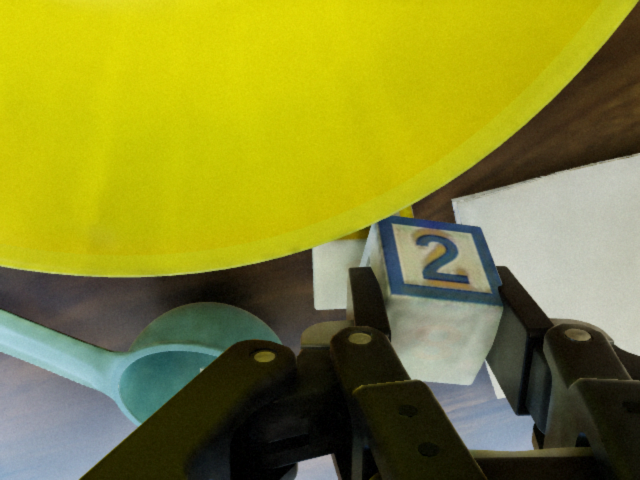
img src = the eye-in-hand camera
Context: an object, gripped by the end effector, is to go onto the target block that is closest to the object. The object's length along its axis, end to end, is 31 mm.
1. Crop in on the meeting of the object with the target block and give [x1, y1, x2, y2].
[240, 100, 620, 480]
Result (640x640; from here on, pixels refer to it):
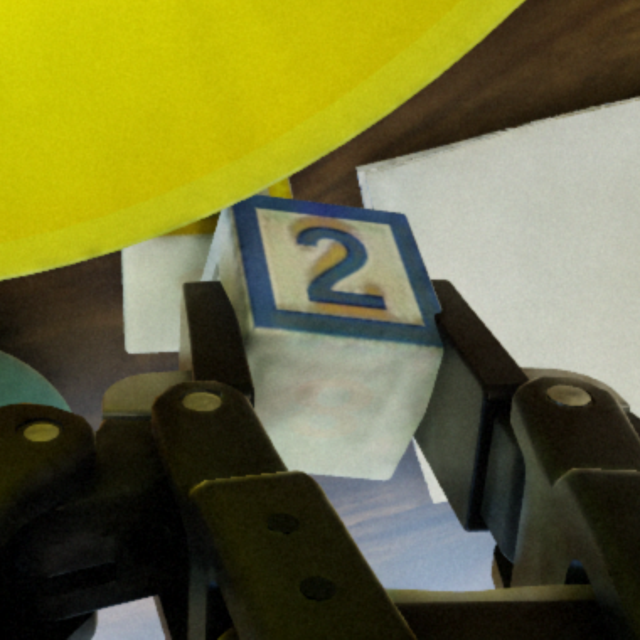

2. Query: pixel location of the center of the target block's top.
[208, 296]

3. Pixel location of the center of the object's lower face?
[293, 269]

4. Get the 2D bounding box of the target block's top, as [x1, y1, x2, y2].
[120, 229, 302, 356]

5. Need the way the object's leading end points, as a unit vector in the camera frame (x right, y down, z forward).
[-0.03, -0.65, 0.76]

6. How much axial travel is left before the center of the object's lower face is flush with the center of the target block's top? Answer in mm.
2.4 mm

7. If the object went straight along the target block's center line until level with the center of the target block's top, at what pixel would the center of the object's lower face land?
[290, 259]

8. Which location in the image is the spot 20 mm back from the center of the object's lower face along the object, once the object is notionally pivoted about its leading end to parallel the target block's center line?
[313, 362]

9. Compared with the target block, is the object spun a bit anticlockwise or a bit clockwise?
clockwise

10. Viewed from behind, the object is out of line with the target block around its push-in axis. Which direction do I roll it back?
Counterclockwise

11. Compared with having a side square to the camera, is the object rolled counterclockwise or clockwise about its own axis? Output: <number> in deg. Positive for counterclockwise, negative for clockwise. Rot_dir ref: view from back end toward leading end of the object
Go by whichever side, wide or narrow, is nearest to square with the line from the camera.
-24

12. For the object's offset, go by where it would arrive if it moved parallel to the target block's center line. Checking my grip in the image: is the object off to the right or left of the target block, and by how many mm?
Right, 14.7 mm

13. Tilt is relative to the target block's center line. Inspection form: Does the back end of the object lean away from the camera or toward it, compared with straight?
The back end leans 3° toward the camera.

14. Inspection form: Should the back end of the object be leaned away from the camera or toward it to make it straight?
The back end should be leaned 3° away from the camera.

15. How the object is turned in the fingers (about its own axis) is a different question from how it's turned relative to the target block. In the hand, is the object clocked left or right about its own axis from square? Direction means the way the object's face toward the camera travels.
right

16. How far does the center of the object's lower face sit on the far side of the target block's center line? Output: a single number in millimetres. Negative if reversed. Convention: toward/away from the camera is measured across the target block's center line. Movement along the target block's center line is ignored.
-5.7

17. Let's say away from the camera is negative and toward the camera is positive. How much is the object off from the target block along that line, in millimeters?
+5.7 mm

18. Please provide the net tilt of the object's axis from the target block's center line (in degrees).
3
